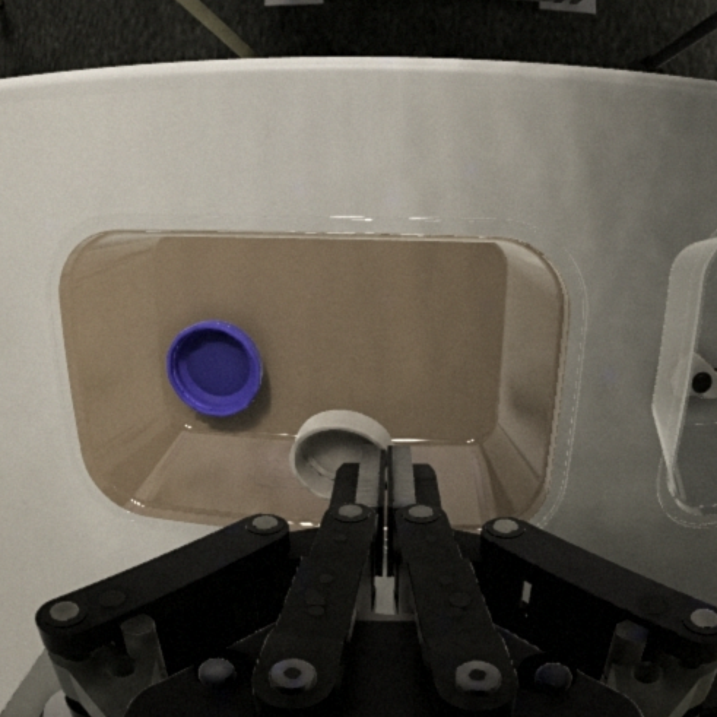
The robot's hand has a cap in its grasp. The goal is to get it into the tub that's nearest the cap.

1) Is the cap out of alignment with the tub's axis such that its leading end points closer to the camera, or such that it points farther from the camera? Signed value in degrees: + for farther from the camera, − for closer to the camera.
-12
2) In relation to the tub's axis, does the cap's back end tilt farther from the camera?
Yes
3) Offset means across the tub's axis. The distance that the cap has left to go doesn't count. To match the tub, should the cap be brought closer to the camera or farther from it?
Closer
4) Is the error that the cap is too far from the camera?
Yes
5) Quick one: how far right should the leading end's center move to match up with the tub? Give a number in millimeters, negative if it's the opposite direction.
-18.6
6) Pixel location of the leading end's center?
(345, 449)
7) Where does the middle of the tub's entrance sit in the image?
(297, 400)
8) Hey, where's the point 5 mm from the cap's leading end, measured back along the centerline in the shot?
(343, 459)
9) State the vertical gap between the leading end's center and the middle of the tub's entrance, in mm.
6.8 mm
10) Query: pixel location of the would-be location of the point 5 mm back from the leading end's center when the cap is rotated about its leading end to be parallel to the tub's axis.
(343, 457)
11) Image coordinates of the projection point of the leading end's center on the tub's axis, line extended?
(293, 409)
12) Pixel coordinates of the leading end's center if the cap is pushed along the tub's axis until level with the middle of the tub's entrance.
(347, 439)
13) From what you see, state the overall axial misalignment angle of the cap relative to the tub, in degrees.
12 degrees
